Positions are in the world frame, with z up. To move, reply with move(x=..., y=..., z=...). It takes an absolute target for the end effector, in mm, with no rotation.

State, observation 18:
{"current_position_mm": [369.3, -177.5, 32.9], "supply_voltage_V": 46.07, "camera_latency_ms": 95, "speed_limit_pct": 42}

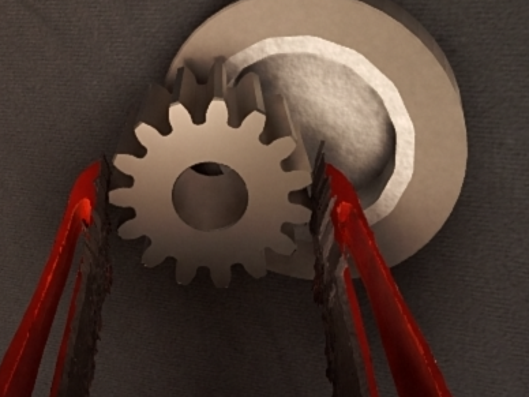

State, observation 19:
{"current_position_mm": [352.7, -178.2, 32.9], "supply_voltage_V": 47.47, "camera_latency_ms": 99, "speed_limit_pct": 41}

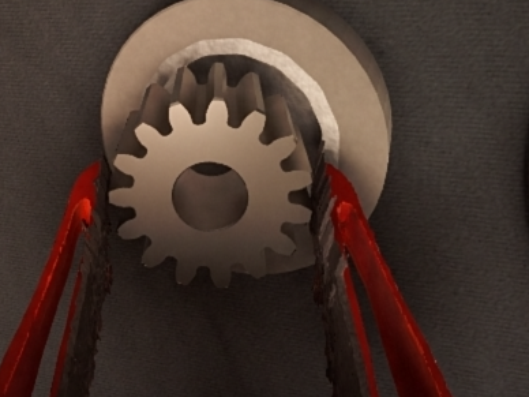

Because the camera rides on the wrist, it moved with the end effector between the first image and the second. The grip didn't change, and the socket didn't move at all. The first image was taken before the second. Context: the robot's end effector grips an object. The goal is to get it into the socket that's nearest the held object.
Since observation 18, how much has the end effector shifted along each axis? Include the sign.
[-16.6, -0.7, 0.0]
